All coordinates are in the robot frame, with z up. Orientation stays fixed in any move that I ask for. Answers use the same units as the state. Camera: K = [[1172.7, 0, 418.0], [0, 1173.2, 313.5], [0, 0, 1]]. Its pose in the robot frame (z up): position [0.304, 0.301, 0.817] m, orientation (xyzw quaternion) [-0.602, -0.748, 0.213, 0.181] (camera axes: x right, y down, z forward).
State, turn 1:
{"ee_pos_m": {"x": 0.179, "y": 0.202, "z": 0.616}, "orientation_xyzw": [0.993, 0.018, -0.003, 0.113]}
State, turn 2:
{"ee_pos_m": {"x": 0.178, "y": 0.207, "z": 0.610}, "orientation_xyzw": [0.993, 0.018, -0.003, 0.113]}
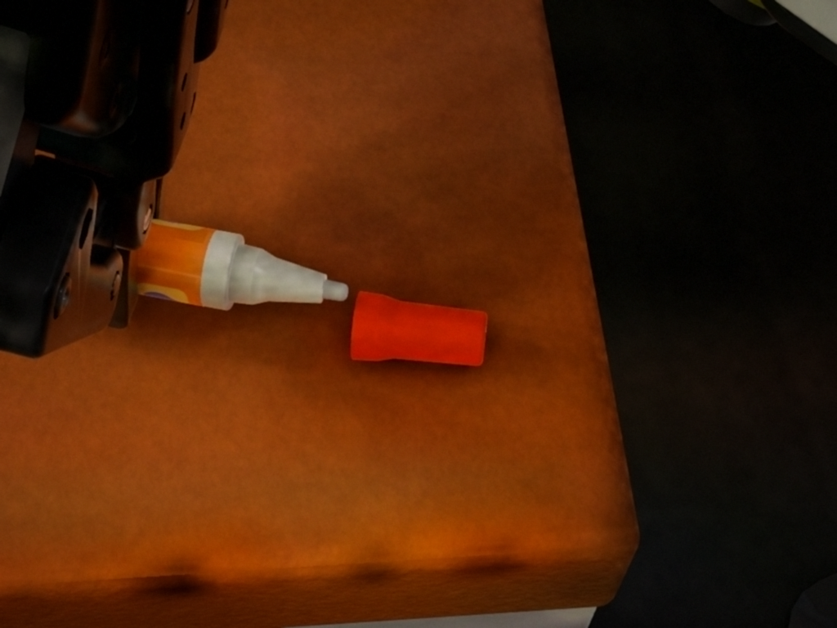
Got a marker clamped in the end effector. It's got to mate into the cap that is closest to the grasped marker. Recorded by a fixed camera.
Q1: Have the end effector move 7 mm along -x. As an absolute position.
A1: {"x": 0.171, "y": 0.207, "z": 0.610}
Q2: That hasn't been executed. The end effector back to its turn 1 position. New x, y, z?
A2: {"x": 0.179, "y": 0.202, "z": 0.616}
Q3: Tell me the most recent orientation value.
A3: [0.993, 0.018, -0.003, 0.113]
